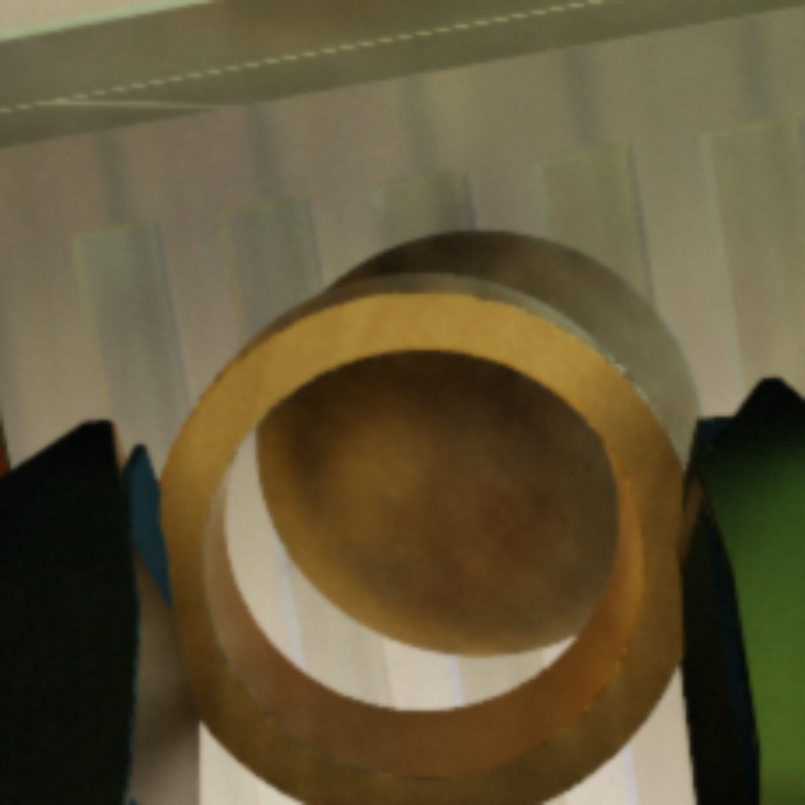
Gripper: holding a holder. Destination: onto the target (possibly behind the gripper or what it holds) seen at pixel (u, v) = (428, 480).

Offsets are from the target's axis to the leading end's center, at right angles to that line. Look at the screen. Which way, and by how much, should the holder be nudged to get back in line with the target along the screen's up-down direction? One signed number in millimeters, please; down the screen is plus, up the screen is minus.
-2.5 mm
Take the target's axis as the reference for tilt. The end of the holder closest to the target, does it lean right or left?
It leans left.
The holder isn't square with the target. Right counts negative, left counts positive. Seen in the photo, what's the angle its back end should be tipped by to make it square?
13°
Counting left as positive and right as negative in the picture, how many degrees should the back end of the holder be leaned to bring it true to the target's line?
13°
